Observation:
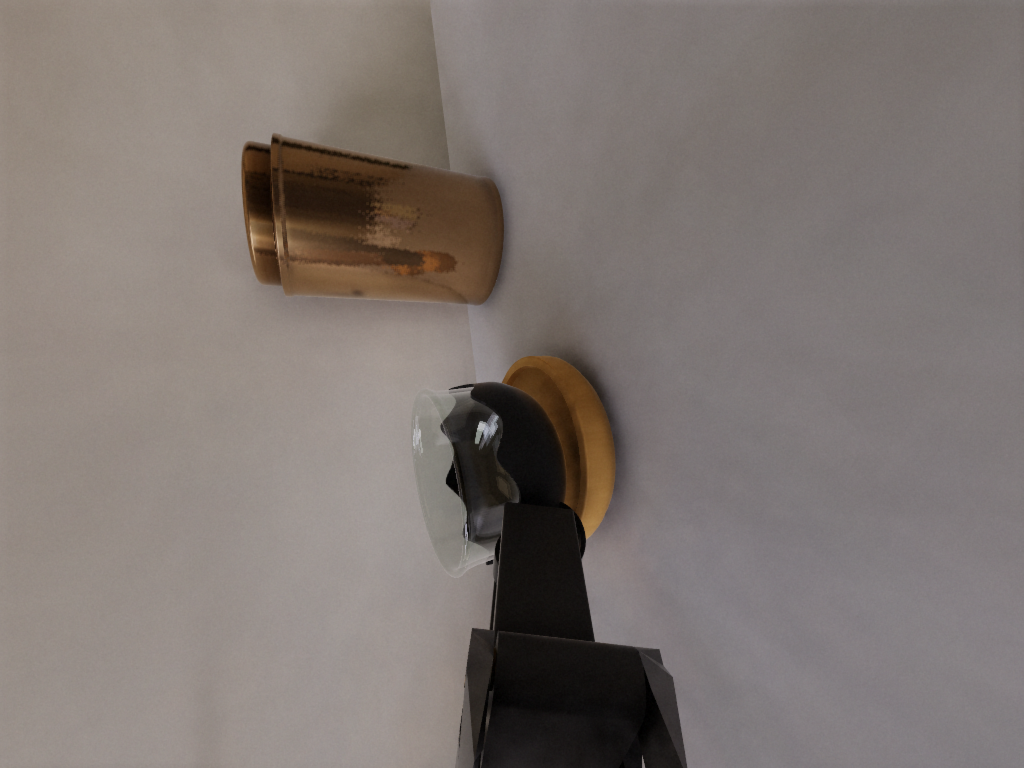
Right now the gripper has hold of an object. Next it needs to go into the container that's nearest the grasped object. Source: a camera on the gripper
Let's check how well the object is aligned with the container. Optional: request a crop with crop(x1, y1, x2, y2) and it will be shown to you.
crop(300, 260, 690, 650)
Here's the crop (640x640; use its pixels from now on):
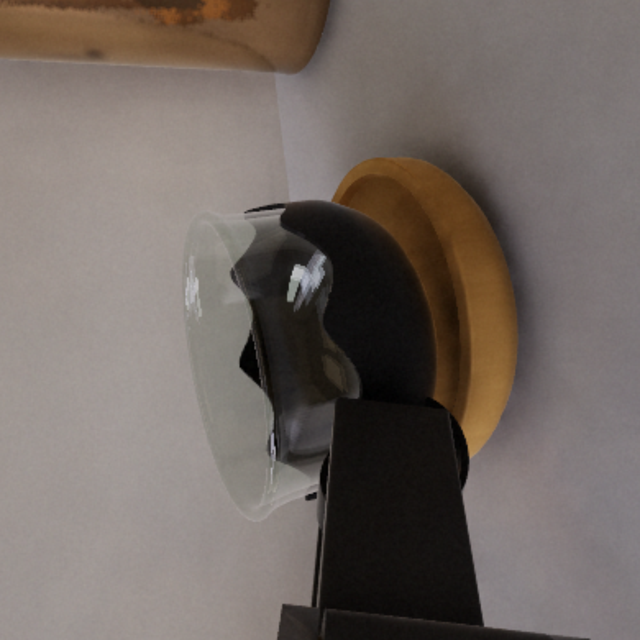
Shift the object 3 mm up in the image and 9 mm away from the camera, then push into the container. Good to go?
Not yet. Tilt the object's back end 4 deg up in the image, pivoting on its leading end. Then make that move, and slide it straight in.
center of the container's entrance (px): (378, 312)
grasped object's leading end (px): (384, 323)
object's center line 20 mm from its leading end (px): (319, 338)
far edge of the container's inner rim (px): (325, 320)
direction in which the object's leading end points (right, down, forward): [0.89, -0.12, 0.44]
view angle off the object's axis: 63 deg
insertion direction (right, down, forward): [0.90, -0.05, 0.43]
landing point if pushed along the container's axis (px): (394, 321)
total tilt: 4 deg
